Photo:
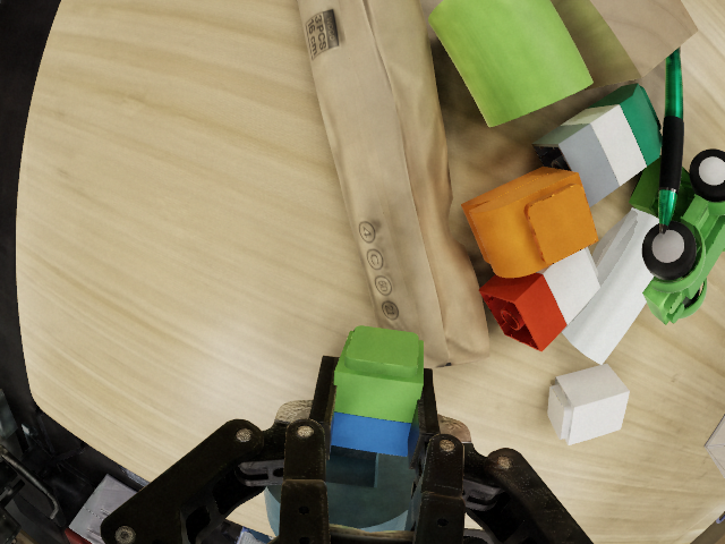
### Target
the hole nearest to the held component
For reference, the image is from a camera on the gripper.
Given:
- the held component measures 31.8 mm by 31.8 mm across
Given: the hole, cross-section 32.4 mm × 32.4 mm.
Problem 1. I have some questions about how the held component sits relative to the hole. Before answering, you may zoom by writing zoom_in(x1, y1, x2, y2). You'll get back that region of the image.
zoom_in(280, 290, 480, 490)
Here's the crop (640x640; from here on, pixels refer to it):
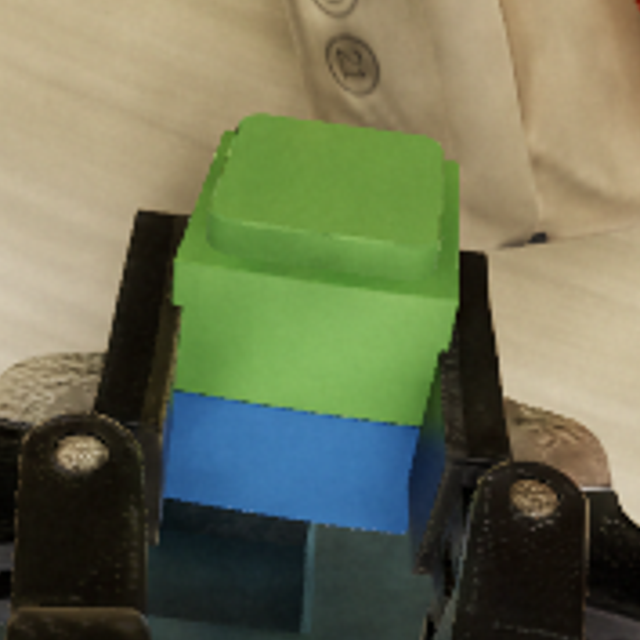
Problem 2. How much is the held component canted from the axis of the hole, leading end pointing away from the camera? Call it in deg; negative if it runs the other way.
0
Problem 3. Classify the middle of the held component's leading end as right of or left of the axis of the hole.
right
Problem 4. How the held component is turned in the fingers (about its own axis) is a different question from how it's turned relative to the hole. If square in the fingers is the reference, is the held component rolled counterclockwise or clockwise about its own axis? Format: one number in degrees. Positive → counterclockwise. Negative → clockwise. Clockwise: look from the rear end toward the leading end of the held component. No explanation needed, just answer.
-5
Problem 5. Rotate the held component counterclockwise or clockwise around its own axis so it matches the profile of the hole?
counterclockwise
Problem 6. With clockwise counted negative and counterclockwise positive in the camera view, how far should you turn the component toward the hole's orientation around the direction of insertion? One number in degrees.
+5°
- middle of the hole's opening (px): (207, 539)
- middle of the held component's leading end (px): (298, 437)
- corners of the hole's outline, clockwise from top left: (117, 453), (318, 477), (311, 634), (80, 605)
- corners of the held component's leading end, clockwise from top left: (207, 350), (417, 381), (406, 535), (161, 497)
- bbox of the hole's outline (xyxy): [80, 453, 318, 634]
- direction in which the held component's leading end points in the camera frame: [-0.08, 0.94, 0.33]
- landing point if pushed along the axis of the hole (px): (281, 545)
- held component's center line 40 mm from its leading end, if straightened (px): (334, 196)
